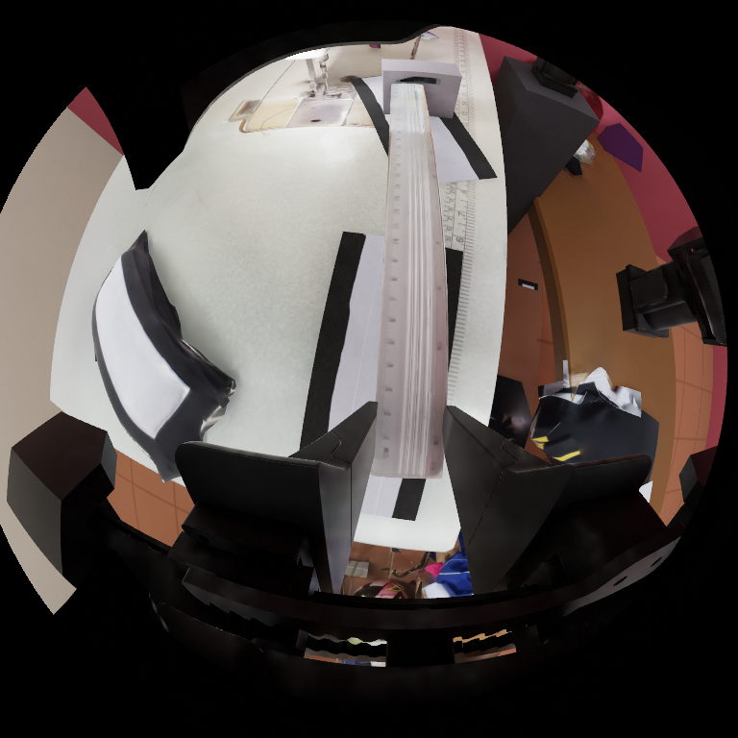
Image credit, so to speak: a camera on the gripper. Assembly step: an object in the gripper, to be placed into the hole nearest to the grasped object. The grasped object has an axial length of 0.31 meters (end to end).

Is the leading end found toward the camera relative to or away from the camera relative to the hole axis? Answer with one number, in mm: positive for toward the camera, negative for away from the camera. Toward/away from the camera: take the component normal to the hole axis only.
-3.1

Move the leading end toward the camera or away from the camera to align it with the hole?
toward

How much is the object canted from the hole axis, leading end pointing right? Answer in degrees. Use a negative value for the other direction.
1

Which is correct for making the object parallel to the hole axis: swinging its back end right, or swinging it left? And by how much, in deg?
1° right

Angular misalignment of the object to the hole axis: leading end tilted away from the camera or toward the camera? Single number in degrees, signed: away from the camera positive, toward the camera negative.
7

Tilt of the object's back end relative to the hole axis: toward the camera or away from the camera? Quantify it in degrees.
7° toward

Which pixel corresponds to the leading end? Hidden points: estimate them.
(407, 84)

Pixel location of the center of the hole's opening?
(418, 79)

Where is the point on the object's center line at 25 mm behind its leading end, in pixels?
(407, 93)

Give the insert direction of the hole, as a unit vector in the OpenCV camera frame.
[0.01, -1.00, 0.04]

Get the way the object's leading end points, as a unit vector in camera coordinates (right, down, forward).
[0.06, -0.99, 0.15]

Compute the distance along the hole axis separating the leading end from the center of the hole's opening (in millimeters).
2.4

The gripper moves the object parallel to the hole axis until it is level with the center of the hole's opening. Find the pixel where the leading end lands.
(407, 83)

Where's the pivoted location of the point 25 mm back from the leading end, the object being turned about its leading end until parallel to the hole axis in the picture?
(409, 96)
